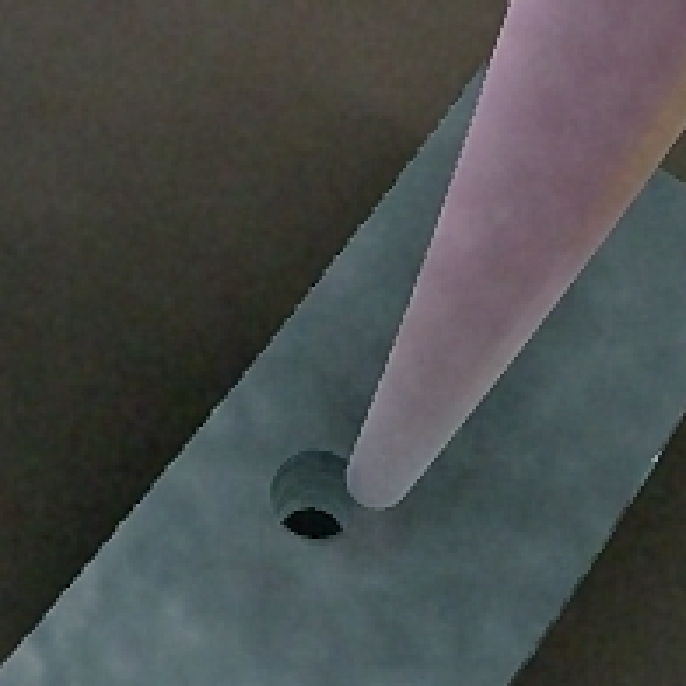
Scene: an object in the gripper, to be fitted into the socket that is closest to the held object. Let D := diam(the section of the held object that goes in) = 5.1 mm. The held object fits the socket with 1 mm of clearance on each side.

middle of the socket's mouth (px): (315, 493)
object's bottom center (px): (374, 482)
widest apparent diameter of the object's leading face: 59 px
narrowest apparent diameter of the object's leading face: 58 px
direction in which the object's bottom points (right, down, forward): [0.04, 0.45, 0.89]

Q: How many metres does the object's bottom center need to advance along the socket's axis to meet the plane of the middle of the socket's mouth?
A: Unclear from nearly end-on: probably 0.0000 to 0.0100 m. A side view would help.
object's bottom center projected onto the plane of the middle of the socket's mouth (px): (373, 485)
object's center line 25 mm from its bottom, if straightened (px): (408, 391)

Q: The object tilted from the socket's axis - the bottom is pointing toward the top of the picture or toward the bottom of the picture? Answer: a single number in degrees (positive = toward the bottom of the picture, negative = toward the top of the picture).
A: -1

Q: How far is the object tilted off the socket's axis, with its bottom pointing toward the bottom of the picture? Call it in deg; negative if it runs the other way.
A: -1

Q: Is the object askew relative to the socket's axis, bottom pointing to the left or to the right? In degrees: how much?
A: left, 2 degrees

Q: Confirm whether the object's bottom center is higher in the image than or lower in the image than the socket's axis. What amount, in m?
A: higher, 0.0005 m
